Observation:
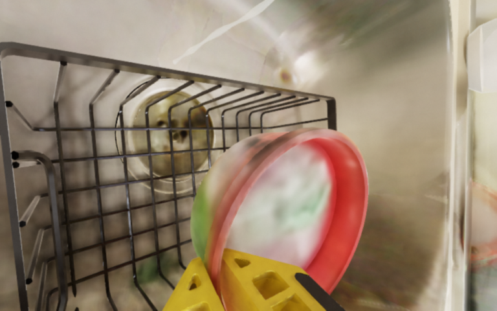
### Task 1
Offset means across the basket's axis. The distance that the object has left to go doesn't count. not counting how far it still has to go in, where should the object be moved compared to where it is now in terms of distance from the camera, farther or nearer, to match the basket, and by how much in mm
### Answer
farther, 10 mm
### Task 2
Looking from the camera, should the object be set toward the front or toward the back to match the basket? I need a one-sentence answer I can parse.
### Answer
It should be set toward the back.
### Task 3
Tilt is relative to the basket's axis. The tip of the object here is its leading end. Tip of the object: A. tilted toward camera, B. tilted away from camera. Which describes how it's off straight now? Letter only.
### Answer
B
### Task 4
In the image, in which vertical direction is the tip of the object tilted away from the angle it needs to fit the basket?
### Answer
Up
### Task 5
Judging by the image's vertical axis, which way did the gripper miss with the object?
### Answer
Down
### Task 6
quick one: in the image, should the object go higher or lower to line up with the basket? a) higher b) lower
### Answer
a
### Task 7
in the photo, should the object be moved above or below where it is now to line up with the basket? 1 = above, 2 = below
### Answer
1
